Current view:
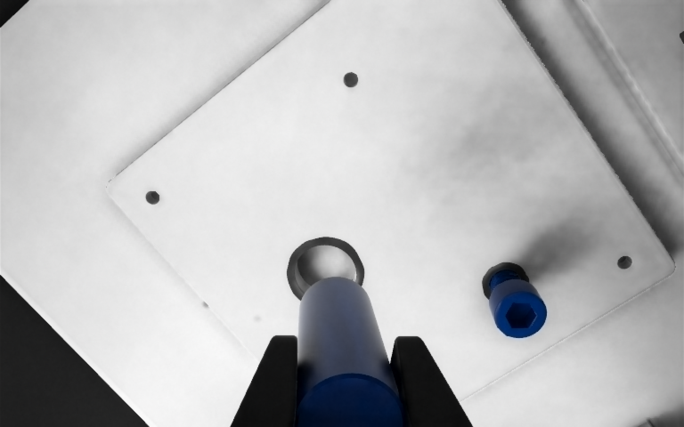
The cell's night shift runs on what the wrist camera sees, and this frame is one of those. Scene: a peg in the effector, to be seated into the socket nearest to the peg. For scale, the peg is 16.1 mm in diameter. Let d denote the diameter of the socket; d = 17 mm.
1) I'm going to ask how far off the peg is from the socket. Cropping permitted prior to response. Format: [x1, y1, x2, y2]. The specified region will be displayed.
[160, 87, 500, 427]
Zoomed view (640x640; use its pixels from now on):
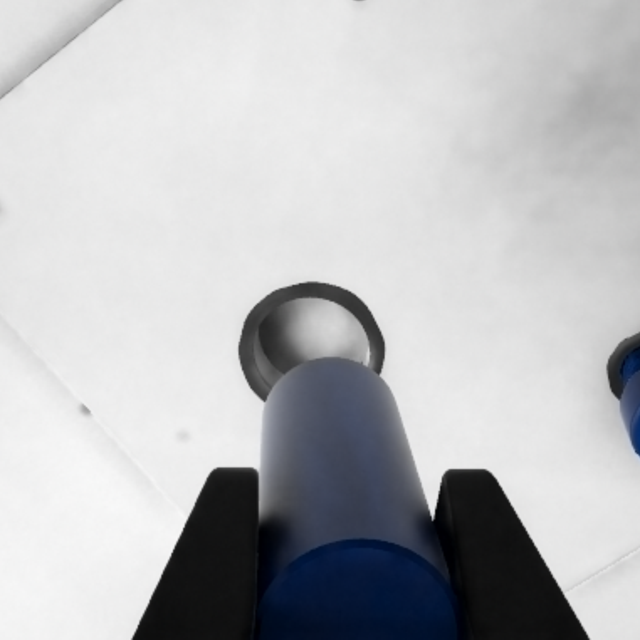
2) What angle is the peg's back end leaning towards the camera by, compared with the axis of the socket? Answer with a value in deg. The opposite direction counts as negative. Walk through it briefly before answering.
Leading end at (330, 422)
30 mm back along its center line: (344, 531)
If it were straight, that would be at (312, 568)
The difference has a component of 39.1 px nearer to the camera
At about 9.38 px/mm, that's 39.1 / 9.38 = 4.2 mm
Its back end leans asin(4.2 / 30) = 8° that way, so its leading end points further from the camera
Final answer: 8
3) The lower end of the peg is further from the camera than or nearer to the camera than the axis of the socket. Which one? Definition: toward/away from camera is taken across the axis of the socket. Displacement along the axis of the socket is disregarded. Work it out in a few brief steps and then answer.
Leading end at (330, 422), socket at (311, 352)
Gap along the axis ≈ 33.8 mm
Pushed straight in, it lands at (343, 315)
Its miss has a component of 40.5 px nearer to the camera
Scale that way ≈ 6.35 px/mm
Offset = 40.5 / 6.35 = 6.4 mm
Final answer: Nearer
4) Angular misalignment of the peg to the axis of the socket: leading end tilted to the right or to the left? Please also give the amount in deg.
Left, 5 deg
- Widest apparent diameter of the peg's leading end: 138 px
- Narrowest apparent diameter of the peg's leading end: 130 px
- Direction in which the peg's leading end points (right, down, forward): [-0.05, -0.18, 0.98]
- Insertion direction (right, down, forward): [0.05, -0.31, 0.95]
